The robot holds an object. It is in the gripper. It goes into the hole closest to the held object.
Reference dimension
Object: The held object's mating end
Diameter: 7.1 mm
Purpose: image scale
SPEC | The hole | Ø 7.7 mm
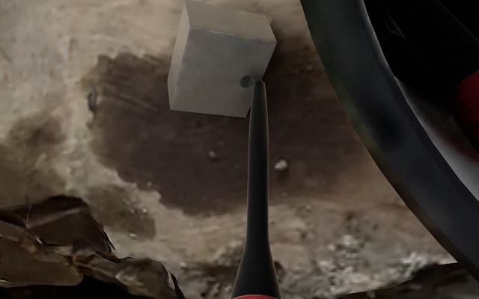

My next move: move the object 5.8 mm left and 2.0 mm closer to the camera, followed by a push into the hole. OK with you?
No. Tilt the object's rear end 10 deg right and 13 deg farther from the camera, pivoting on its leading end. Then make that move, and guide it straight in.
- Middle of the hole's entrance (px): [247, 81]
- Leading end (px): [259, 82]
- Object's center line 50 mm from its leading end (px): [258, 143]
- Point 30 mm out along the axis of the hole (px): [259, 123]
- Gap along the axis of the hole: 0.9 mm
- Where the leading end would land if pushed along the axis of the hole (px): [258, 81]
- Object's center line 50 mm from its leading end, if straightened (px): [284, 156]
